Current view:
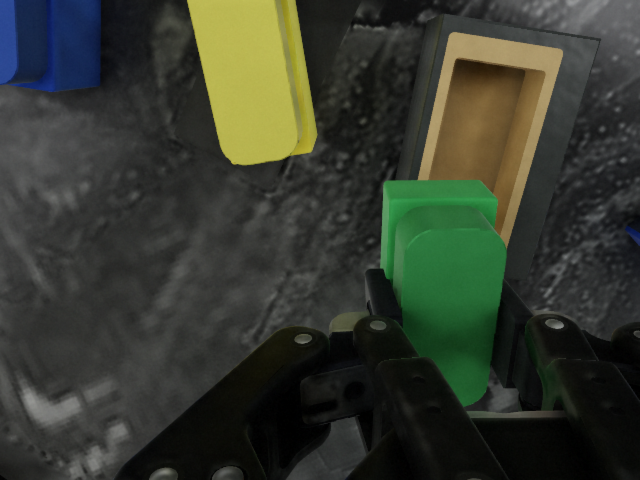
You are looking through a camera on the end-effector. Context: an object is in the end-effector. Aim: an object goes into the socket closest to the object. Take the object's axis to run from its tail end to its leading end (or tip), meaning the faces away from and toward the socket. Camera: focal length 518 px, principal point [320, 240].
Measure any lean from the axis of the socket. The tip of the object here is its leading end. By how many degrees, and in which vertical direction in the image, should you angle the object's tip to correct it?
4° down
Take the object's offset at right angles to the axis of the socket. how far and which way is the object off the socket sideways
20.9 mm left
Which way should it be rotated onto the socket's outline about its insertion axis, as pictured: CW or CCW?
CW
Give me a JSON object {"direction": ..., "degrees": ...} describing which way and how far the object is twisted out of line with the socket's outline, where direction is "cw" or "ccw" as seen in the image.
{"direction": "ccw", "degrees": 9}
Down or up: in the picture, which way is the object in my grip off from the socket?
down
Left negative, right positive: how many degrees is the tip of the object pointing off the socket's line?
-2°
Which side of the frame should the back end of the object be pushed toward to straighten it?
Left
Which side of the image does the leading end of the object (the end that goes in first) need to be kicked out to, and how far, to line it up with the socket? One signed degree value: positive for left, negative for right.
-2°
